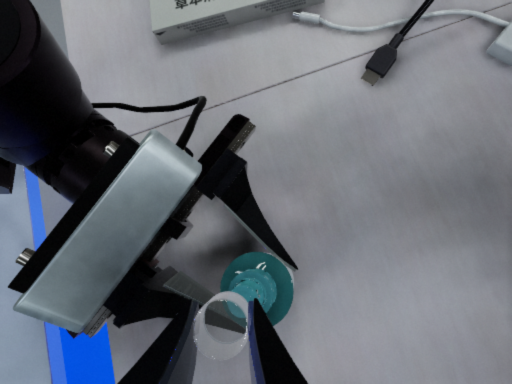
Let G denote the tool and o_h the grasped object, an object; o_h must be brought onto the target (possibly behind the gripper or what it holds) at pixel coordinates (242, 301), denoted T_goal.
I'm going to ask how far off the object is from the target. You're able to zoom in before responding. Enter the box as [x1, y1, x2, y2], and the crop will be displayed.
[180, 250, 280, 350]
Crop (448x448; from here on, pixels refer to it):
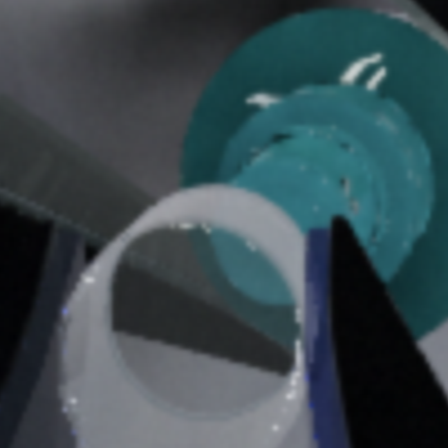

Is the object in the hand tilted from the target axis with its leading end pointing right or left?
left

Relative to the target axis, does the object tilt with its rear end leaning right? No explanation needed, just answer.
yes

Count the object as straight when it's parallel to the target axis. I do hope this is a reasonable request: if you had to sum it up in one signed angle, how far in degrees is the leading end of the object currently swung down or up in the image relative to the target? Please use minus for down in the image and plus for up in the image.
-3°

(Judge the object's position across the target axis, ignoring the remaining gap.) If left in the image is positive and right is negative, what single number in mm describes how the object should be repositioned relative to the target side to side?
-4.4 mm

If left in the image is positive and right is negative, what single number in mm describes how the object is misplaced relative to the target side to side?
+4.4 mm

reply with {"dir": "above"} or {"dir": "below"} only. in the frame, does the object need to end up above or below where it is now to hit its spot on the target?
{"dir": "above"}

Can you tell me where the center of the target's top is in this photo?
(279, 232)

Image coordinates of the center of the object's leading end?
(212, 300)

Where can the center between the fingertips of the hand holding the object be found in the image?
(200, 268)

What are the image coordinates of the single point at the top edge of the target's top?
(280, 157)

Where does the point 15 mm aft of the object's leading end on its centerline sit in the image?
(196, 329)

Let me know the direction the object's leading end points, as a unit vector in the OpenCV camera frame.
[-0.01, 0.27, 0.96]

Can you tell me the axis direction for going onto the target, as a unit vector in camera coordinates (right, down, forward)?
[0.14, 0.21, 0.97]

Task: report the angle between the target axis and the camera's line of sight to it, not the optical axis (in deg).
14 degrees

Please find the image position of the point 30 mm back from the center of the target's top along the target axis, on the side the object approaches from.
(208, 295)

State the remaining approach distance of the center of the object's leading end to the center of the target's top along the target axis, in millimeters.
Hard to tell when looking along the axis: about 7 to 22 mm. A side view would settle it.

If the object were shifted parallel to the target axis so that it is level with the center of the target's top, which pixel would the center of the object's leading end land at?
(237, 277)

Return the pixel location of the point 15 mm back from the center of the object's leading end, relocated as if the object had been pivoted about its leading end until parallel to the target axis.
(169, 340)
